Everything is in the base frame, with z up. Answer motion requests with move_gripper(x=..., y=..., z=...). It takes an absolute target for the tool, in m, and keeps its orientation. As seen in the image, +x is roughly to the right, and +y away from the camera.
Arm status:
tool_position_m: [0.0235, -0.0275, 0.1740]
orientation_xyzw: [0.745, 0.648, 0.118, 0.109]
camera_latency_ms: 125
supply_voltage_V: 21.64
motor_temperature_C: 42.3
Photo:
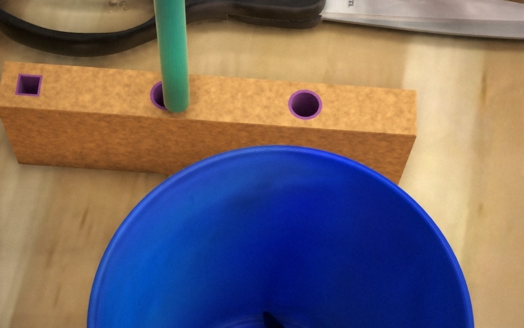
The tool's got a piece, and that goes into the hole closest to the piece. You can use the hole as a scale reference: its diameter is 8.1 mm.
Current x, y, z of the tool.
[0.0235, -0.0275, 0.1740]
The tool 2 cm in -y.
move_gripper(x=0.0235, y=-0.0475, z=0.1740)
